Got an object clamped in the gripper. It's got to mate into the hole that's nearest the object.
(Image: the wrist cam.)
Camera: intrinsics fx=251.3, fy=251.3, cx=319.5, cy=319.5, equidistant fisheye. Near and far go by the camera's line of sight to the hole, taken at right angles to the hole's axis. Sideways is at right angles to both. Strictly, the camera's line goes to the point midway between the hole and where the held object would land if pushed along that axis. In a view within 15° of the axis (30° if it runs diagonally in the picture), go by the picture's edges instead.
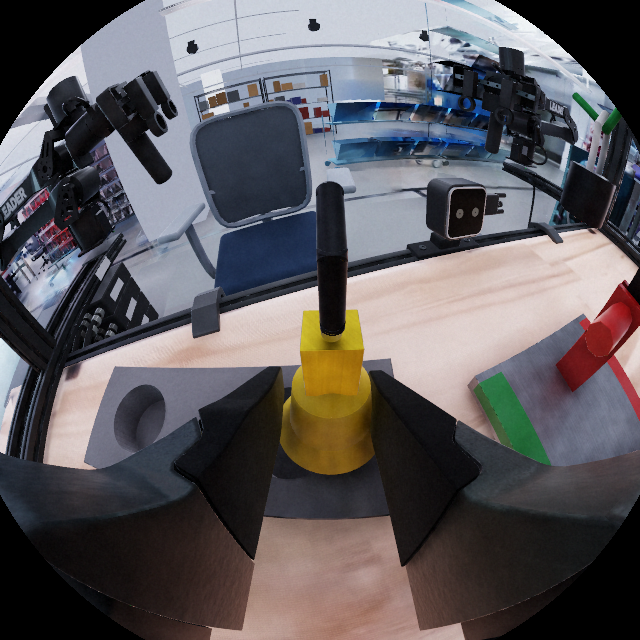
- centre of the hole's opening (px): [288, 430]
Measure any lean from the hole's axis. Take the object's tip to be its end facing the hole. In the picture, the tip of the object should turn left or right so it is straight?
right
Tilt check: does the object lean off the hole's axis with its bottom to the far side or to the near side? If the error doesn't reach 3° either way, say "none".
near side
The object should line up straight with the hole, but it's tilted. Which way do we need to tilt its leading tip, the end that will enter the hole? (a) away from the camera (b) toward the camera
a
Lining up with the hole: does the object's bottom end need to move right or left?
left
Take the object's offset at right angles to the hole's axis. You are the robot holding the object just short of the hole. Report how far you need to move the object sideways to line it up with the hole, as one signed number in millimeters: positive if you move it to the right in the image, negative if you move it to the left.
-14.3 mm
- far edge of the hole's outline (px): [270, 392]
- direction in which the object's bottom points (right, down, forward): [0.03, 0.76, 0.65]
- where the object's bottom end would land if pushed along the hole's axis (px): [332, 430]
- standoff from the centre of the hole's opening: 8.9 mm
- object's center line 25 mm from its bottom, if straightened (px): [323, 392]
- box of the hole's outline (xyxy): [242, 387, 338, 479]
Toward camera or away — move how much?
7.8 mm away from the camera.
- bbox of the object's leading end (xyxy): [277, 380, 384, 474]
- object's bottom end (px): [331, 423]
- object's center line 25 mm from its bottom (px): [331, 380]
